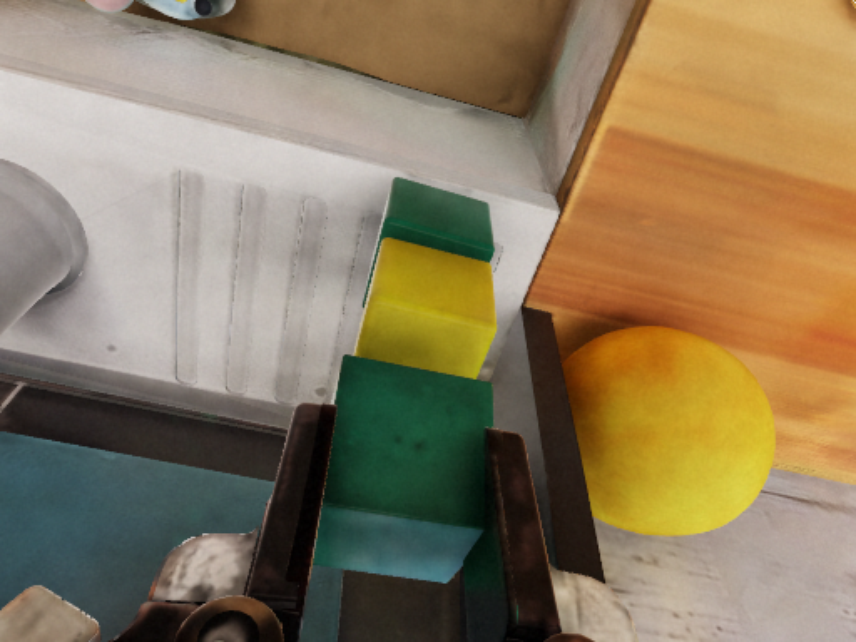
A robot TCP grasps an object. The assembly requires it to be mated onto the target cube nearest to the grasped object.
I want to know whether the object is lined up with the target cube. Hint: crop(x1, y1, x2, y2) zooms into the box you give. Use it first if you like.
crop(200, 210, 570, 580)
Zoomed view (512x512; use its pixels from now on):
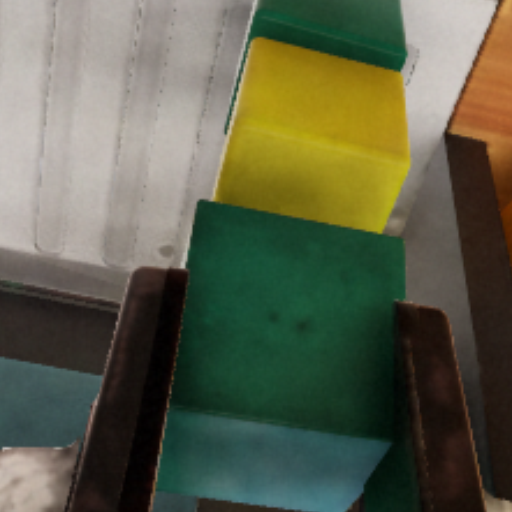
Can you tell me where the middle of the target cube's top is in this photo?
(300, 214)
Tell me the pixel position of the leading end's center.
(280, 271)
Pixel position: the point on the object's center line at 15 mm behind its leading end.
(272, 364)
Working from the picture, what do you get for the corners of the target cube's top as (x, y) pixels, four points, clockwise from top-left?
(233, 123), (412, 166), (359, 292), (199, 257)
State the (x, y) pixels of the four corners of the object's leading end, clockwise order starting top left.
(198, 196), (406, 236), (347, 332), (171, 302)
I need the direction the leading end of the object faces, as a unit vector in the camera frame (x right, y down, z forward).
[0.05, -0.76, 0.65]
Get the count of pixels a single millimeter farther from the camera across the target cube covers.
4.6
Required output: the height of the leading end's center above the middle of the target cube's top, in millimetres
16
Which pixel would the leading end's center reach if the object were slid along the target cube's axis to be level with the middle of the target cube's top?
(287, 202)
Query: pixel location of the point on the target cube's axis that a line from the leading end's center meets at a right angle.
(295, 283)
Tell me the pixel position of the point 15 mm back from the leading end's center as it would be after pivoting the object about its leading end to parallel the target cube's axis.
(273, 350)
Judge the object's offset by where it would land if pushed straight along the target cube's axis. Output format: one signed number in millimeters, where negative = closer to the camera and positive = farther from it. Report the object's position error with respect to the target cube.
-2
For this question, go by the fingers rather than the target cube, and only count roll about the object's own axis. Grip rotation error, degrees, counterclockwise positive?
-3.6°
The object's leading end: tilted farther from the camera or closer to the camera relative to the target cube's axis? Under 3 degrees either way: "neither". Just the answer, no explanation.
closer
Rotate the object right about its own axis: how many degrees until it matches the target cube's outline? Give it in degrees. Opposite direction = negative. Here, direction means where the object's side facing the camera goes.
-0.1
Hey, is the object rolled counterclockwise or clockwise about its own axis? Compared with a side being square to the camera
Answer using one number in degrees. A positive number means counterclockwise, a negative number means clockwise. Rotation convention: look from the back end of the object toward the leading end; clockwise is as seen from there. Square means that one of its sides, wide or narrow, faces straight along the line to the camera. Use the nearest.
-9.9
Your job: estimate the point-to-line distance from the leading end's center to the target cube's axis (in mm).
3
